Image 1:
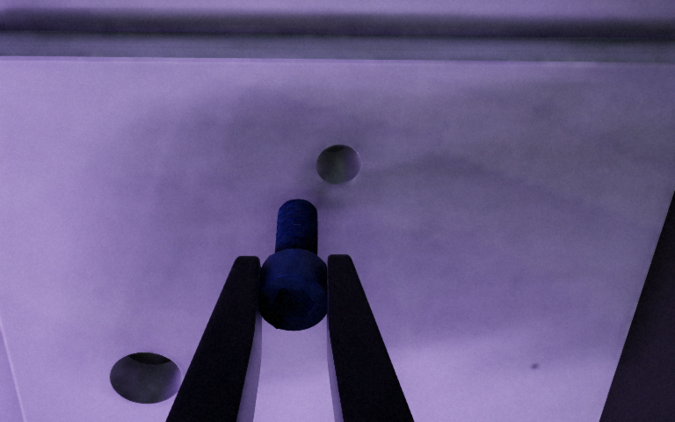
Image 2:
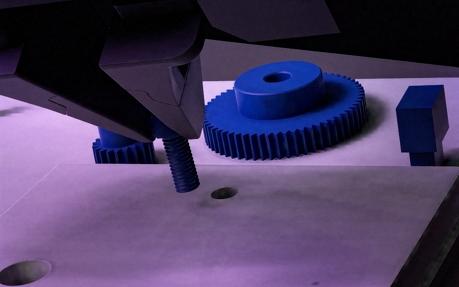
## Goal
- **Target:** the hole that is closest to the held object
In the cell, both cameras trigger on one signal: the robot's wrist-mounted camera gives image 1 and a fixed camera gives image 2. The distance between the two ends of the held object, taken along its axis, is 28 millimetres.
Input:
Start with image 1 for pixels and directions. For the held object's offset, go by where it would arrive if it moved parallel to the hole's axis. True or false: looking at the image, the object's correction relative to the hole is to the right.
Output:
True

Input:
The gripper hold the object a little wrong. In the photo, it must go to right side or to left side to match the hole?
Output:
Right side

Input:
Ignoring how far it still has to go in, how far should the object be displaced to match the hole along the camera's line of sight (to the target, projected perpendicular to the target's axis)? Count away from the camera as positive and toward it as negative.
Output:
-6.9 mm

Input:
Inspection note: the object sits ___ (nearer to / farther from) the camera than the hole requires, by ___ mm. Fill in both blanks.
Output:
Farther from, 6.9 mm

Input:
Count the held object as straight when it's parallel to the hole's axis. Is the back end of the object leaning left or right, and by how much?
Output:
Left, 4°
